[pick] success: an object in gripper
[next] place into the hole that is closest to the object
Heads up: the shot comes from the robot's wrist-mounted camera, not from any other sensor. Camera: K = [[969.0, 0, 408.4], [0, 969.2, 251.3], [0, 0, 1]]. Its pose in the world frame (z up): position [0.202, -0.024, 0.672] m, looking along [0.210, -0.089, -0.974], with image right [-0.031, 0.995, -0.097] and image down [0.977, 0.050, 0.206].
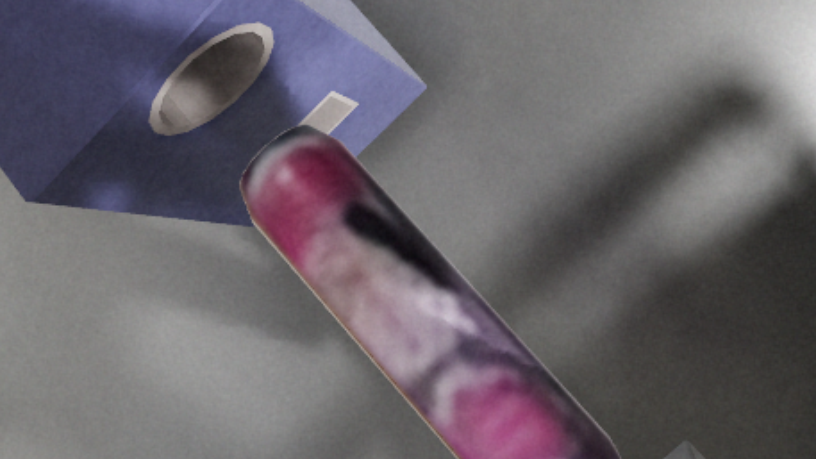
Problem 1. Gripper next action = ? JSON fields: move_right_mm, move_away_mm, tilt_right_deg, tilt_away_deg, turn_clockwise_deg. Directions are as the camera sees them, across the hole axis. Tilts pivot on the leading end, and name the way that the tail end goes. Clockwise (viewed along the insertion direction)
{"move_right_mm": 0.1, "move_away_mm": -0.2, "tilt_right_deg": -2, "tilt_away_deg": 0, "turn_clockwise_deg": 0}
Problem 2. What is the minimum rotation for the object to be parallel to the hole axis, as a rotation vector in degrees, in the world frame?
[1, 0, -2]
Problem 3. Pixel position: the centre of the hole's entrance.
(212, 80)
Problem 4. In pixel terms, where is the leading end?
(274, 157)
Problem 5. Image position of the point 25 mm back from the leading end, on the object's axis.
(392, 290)
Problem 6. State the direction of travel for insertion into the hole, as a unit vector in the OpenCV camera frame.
[-0.63, -0.75, 0.22]
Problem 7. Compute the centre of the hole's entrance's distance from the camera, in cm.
14.2 cm
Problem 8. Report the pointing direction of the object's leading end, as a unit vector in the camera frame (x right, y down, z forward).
[-0.65, -0.73, 0.21]
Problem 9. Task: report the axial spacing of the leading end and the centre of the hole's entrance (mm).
15
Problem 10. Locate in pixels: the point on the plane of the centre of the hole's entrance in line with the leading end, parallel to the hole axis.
(212, 82)
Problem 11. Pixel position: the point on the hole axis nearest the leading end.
(275, 156)
